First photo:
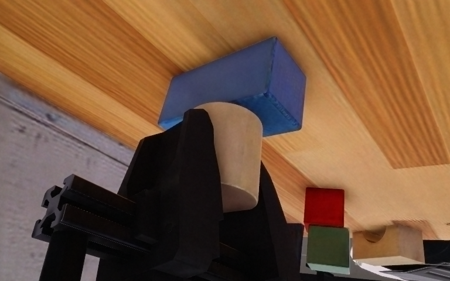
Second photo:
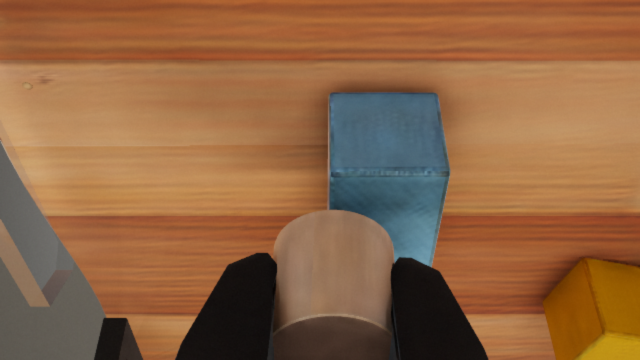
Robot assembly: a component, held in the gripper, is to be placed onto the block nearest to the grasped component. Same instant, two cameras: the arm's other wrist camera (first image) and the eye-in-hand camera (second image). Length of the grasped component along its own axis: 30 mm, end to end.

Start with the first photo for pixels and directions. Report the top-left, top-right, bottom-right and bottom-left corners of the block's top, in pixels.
[155, 125], [266, 92], [302, 131], [196, 151]

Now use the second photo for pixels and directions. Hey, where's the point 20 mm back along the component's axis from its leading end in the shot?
[332, 317]

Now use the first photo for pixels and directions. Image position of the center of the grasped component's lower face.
[224, 125]

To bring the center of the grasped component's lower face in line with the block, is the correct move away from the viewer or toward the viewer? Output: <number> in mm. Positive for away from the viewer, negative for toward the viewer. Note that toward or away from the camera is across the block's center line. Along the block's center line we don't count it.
17.9

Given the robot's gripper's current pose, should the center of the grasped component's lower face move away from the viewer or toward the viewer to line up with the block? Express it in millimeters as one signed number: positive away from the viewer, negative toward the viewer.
17.9

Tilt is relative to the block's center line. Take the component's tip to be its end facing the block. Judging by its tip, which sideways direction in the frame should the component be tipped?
Right

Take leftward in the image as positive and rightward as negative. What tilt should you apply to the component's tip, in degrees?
-3.1°

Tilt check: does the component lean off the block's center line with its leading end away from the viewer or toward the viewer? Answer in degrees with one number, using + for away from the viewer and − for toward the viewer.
4.8

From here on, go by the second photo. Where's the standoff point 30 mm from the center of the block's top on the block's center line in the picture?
[389, 353]

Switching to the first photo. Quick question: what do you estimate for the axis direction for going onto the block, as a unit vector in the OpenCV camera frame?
[0.18, -0.87, 0.46]

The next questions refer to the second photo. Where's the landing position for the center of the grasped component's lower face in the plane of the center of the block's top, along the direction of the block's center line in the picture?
[333, 221]

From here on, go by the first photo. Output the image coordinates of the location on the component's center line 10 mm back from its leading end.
[221, 148]

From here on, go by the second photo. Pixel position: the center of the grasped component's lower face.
[333, 250]

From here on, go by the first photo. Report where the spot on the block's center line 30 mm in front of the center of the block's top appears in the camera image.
[210, 192]

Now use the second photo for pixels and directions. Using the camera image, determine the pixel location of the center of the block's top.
[382, 250]

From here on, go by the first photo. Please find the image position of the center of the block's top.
[224, 128]

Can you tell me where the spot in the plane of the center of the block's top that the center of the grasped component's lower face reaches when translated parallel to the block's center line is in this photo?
[228, 105]

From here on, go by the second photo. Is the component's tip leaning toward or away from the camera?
It's leaning away from the camera.

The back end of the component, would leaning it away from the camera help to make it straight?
Yes
